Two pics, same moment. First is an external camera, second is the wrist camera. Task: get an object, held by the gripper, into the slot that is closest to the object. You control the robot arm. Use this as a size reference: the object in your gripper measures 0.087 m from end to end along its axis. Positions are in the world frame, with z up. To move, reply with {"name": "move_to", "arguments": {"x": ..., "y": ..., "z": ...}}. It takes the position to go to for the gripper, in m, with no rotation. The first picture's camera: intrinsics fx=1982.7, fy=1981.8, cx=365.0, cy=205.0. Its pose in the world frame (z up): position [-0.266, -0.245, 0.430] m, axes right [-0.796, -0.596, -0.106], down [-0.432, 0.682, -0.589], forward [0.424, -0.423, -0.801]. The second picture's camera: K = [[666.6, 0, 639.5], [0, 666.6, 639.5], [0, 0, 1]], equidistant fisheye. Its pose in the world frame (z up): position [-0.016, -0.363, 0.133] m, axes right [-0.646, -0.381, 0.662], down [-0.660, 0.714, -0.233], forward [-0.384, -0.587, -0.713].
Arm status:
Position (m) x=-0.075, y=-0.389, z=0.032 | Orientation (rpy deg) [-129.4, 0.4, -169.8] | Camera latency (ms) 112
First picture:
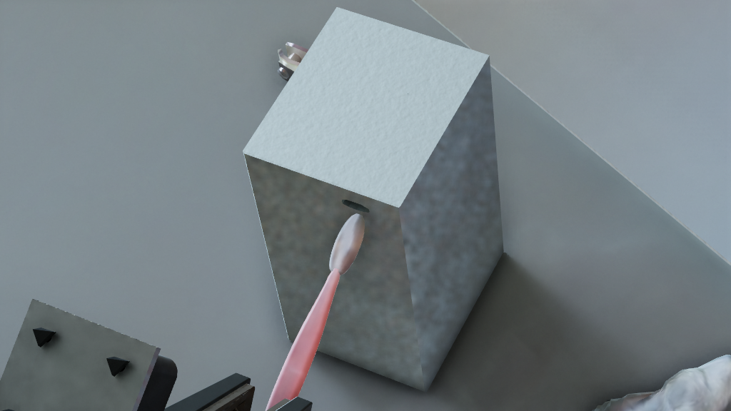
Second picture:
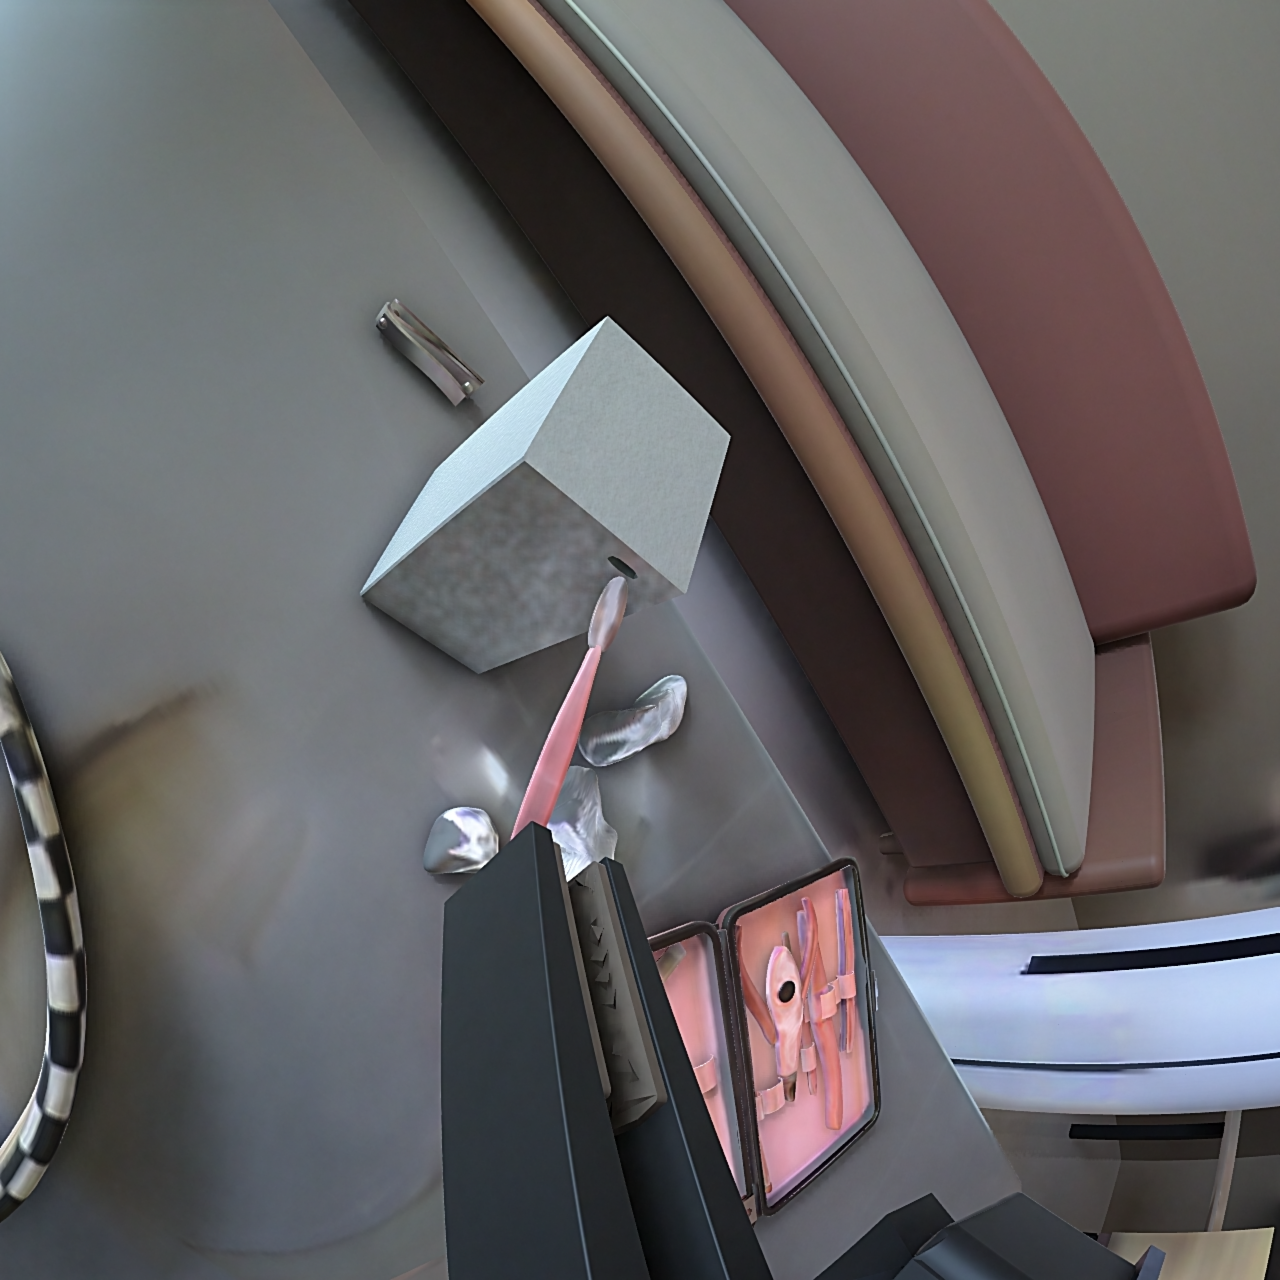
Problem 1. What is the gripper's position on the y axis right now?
-0.389 m
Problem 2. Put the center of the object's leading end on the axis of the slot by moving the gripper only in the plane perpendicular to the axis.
{"name": "move_to", "arguments": {"x": -0.074, "y": -0.389, "z": 0.034}}
